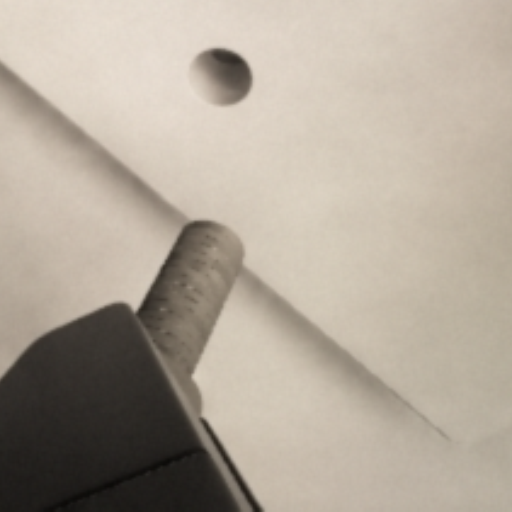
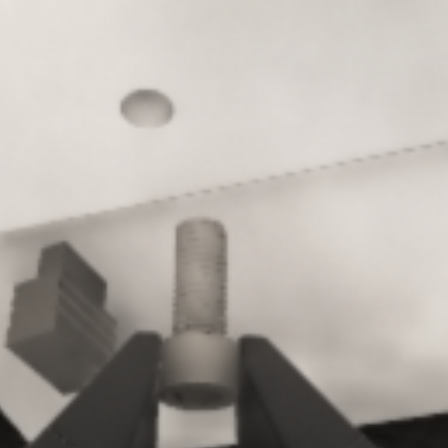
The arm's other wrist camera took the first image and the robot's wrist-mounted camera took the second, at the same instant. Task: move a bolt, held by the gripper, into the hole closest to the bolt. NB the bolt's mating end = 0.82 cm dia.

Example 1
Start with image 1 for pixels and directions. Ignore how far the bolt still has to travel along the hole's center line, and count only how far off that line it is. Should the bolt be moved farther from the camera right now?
No
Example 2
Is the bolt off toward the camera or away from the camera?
away from the camera
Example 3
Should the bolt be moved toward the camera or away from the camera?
toward the camera
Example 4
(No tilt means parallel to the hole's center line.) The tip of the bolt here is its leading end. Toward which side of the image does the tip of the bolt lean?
Right
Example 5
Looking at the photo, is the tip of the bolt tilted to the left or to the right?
To the right.
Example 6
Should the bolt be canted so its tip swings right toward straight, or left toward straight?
Left
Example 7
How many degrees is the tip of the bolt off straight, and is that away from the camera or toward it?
9°, toward the camera
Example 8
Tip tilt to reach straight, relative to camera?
9° away from the camera.
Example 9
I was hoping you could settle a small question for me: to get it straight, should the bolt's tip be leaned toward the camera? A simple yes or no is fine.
No
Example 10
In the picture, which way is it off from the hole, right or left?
right
